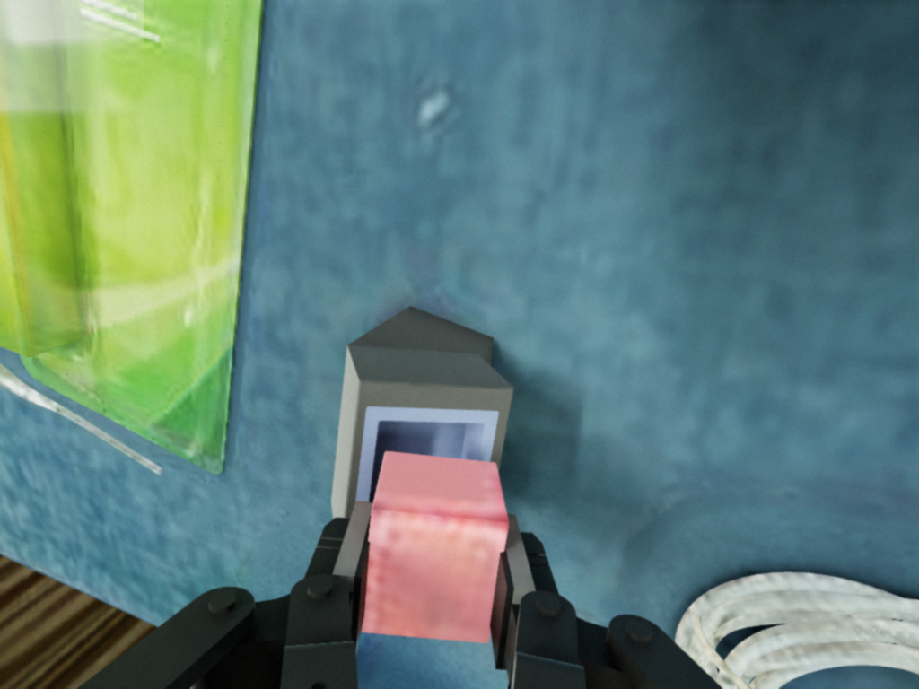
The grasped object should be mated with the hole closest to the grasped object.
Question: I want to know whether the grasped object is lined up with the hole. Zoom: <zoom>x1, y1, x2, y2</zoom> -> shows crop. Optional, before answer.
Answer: <zoom>300, 340, 600, 640</zoom>
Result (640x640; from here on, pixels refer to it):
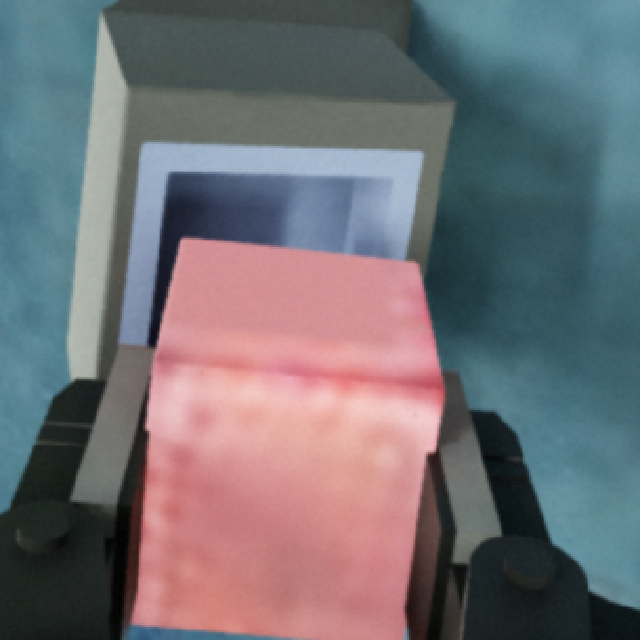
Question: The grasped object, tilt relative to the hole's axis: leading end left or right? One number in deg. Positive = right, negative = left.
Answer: 13
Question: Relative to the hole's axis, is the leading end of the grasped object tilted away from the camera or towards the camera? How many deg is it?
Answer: Away, 7°
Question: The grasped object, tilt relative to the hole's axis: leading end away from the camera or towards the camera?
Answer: Away
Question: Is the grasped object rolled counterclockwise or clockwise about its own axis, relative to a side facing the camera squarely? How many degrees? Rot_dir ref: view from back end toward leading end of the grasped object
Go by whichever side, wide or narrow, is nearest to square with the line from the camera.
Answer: Clockwise, 6°
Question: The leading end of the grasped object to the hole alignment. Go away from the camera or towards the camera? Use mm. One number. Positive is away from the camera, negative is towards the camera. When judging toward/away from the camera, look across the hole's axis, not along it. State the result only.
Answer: -4.4
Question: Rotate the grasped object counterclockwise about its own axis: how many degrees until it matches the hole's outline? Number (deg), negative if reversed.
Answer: -1
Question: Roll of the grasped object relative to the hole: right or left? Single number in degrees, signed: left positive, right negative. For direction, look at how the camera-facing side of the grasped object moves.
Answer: 1
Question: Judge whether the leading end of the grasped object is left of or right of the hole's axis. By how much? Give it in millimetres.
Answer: Left, 2.1 mm
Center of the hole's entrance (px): (268, 286)
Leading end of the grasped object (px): (286, 360)
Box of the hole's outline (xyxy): [141, 171, 393, 395]
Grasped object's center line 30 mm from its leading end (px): (282, 490)
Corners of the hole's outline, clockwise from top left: (168, 171), (393, 177), (357, 389), (141, 395)
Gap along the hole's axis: 13.4 mm
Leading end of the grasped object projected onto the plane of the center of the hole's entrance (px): (265, 314)
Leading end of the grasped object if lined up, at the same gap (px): (288, 331)
